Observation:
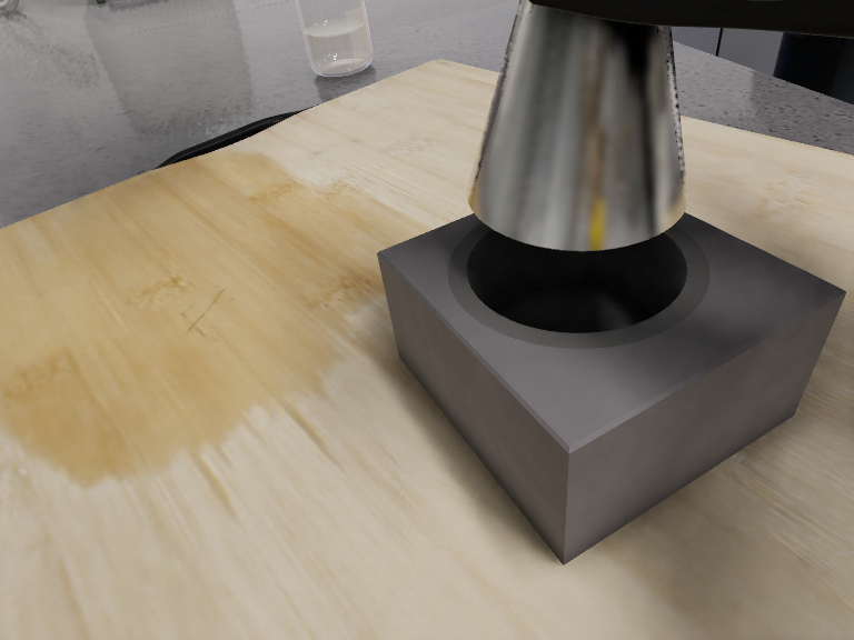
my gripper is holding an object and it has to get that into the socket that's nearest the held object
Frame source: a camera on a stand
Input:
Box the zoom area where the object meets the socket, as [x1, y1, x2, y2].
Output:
[320, 0, 850, 530]
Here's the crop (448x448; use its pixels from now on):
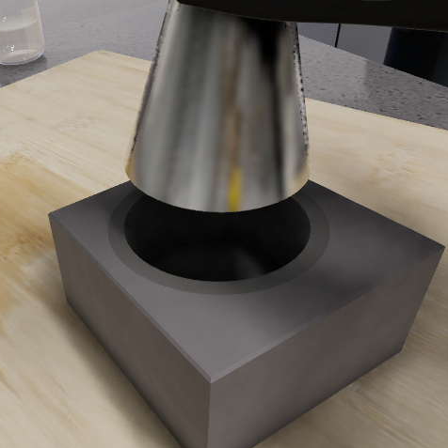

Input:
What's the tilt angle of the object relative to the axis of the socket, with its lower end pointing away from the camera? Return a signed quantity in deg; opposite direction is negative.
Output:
1

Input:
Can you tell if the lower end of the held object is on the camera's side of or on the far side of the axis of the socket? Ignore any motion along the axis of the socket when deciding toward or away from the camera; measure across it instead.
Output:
Far side

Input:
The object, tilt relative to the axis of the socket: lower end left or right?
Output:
Left

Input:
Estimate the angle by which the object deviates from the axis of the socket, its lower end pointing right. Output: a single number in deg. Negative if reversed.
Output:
-3
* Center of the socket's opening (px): (213, 221)
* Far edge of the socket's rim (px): (215, 175)
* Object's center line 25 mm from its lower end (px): (225, 46)
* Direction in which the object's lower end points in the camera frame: [0.08, 0.74, 0.67]
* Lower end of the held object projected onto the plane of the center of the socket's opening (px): (212, 208)
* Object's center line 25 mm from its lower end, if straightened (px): (218, 46)
